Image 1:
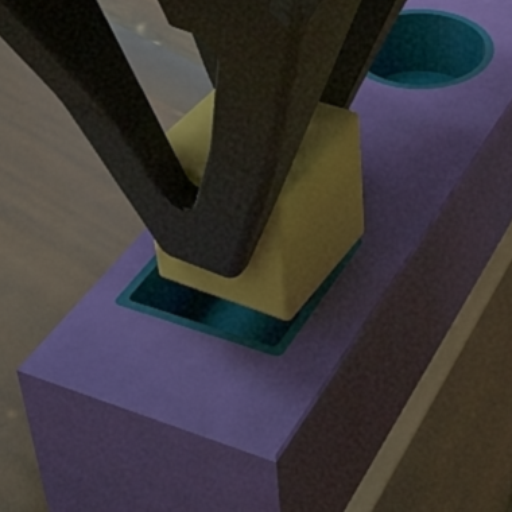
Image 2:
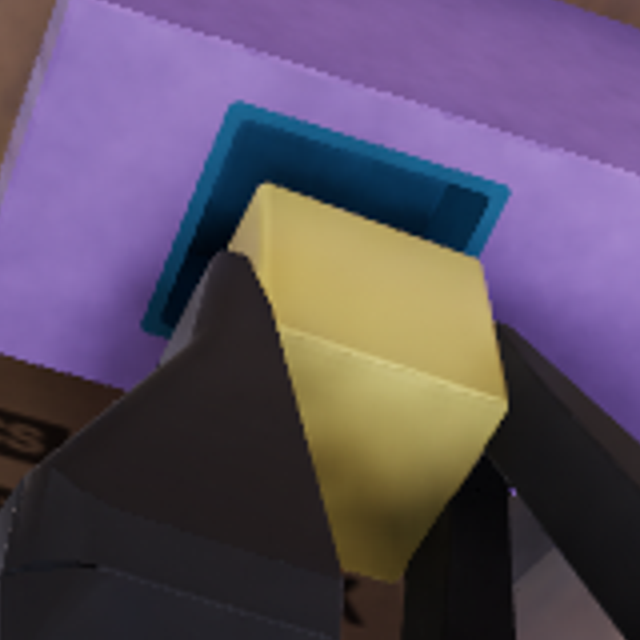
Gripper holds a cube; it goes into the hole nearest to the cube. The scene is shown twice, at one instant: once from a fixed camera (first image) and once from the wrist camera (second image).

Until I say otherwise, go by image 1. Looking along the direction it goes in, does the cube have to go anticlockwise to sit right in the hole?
Yes

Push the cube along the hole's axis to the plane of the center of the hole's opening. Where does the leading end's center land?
(265, 270)

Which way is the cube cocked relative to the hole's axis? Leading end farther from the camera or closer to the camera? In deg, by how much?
Closer, 1 degree

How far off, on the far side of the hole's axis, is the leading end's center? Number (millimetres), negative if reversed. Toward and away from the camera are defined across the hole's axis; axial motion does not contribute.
-0.6

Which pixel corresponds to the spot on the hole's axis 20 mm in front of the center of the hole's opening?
(233, 178)

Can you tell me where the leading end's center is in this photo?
(263, 254)

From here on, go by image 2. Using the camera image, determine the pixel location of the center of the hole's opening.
(321, 261)

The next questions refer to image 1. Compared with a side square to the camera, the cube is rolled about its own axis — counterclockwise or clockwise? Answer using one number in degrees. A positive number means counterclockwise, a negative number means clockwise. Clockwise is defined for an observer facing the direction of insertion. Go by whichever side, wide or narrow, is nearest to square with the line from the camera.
-36

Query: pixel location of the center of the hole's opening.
(241, 270)

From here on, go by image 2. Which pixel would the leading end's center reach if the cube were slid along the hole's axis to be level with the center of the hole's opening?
(323, 291)

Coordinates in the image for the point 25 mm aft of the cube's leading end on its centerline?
(333, 461)

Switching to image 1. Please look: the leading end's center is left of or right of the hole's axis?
Right

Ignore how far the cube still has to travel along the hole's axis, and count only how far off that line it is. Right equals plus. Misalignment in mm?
4.0 mm

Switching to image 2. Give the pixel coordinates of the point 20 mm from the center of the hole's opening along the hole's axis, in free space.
(326, 377)

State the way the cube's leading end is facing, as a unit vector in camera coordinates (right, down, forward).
[-0.06, -0.47, 0.88]

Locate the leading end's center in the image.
(324, 310)
